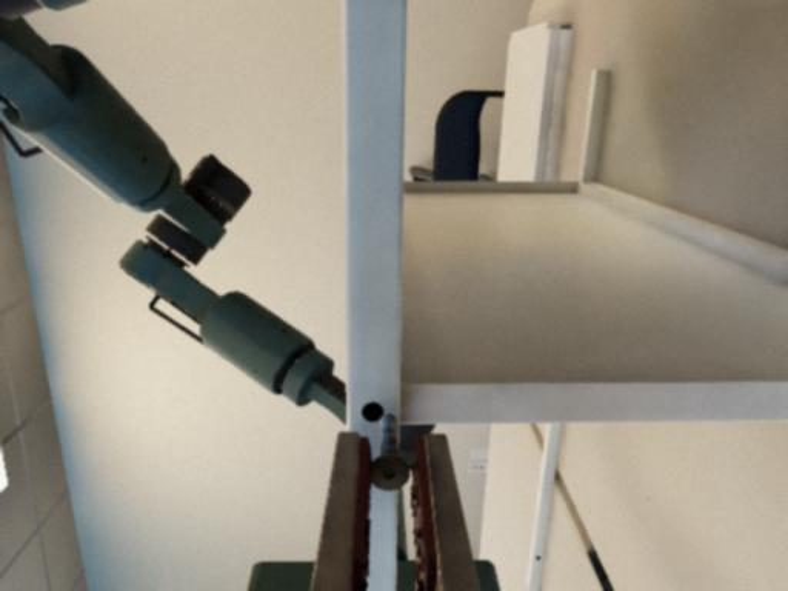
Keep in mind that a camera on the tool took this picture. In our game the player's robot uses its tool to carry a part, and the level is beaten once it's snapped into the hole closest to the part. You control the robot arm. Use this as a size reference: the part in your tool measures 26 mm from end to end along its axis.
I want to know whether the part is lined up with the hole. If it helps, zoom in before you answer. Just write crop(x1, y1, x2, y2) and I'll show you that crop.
crop(290, 380, 450, 540)
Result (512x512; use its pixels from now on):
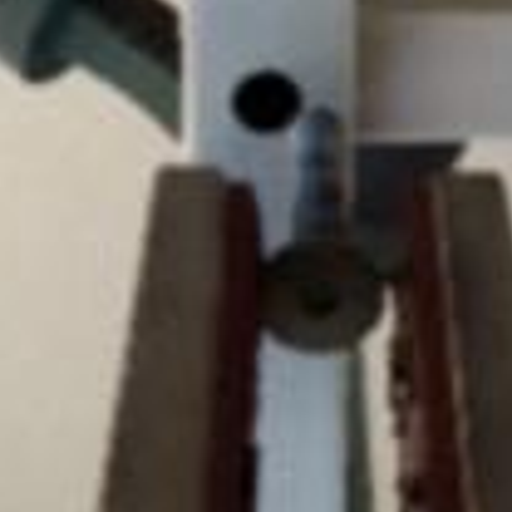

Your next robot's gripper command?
Shift the part 4.4 mm to the left and 1.6 mm nearer to the camera. Then push it straight in.
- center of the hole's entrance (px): (267, 101)
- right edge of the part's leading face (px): (343, 127)
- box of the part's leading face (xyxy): [290, 103, 343, 151]
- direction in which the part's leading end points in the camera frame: [-0.02, -0.32, 0.95]
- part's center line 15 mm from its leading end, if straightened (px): (320, 217)
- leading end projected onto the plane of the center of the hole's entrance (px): (316, 117)
